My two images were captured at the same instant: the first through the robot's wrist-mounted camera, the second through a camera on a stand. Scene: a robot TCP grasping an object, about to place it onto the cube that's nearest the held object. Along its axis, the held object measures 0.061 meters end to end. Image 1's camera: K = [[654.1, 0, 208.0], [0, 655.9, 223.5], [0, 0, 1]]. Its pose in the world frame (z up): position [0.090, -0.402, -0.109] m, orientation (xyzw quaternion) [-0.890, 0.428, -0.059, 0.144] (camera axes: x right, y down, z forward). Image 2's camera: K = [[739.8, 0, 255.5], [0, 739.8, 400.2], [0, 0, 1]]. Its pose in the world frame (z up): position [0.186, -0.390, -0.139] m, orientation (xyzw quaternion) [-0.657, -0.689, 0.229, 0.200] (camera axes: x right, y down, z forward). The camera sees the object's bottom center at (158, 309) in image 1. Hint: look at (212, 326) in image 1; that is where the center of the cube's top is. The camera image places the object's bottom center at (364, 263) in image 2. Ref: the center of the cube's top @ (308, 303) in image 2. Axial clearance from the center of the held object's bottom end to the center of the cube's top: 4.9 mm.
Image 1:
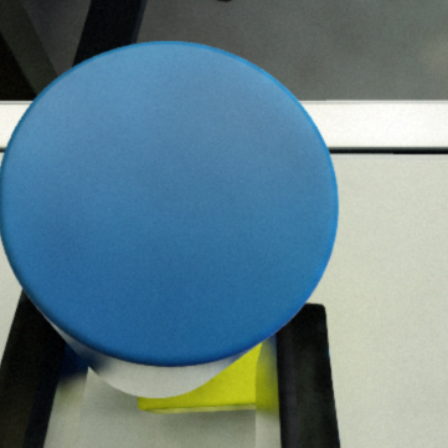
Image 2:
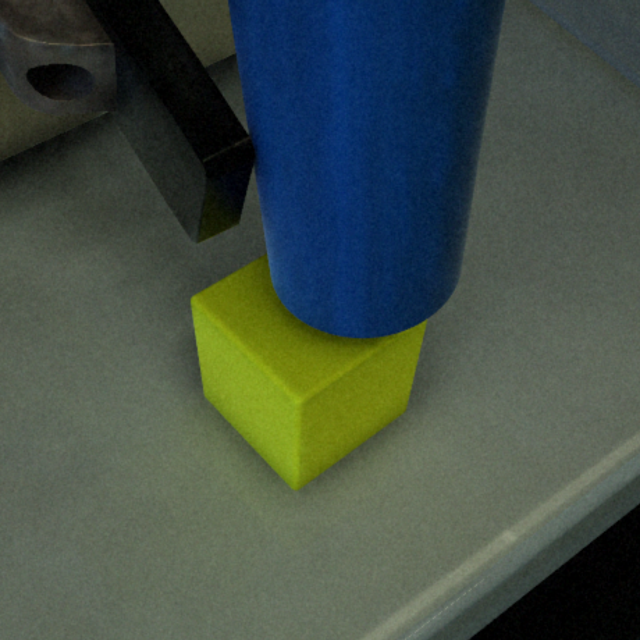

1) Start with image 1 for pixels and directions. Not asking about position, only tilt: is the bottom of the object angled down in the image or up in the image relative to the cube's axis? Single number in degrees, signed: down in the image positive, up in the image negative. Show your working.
Bottom at (158, 309)
50 mm back along its center line: (173, 228)
If it were straight, that would be at (113, 219)
The difference has a component of 8.6 px down in the image
At about 9.33 px/mm, that's 8.6 / 9.33 = 0.9 mm
Its rear end leans asin(0.9 / 50) = 1° that way, so its bottom points up in the image
=> -1
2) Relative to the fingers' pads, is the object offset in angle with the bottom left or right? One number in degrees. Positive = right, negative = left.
-3
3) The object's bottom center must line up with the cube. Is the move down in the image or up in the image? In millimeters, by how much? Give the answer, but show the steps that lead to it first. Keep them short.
Bottom at (158, 309), cube at (212, 326)
Gap along the axis ≈ 4.9 mm
Pushed straight on, it lands at (160, 314)
Its miss has a component of 12.1 px up in the image
Scale that way ≈ 5.5 px/mm
Offset = 12.1 / 5.5 = 2.2 mm
=> 2.2 mm down
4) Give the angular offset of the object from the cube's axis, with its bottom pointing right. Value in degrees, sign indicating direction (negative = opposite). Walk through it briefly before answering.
Bottom at (158, 309)
50 mm back along its center line: (173, 228)
If it were straight, that would be at (113, 219)
The difference has a component of 59.9 px right
At about 9.75 px/mm, that's 59.9 / 9.75 = 6.1 mm
Its rear end leans asin(6.1 / 50) = 7° that way, so its bottom points left
=> -7
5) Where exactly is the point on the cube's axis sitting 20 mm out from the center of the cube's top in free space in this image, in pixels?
(210, 305)
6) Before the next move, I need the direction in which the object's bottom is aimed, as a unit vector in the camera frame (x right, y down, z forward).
[-0.10, 0.29, 0.95]
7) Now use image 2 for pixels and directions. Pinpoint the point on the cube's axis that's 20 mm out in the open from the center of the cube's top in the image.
(312, 205)
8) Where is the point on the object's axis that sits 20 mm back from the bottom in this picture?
(362, 163)
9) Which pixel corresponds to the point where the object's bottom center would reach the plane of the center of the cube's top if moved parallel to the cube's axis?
(361, 285)
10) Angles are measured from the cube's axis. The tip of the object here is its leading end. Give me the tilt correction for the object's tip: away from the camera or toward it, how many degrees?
Toward the camera, 4°
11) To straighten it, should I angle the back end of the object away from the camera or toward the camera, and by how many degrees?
Away from the camera, 4 degrees
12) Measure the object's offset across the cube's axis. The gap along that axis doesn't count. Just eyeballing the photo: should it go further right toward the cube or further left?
It should go further left.
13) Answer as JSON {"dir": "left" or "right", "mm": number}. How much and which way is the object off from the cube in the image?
{"dir": "right", "mm": 8.4}
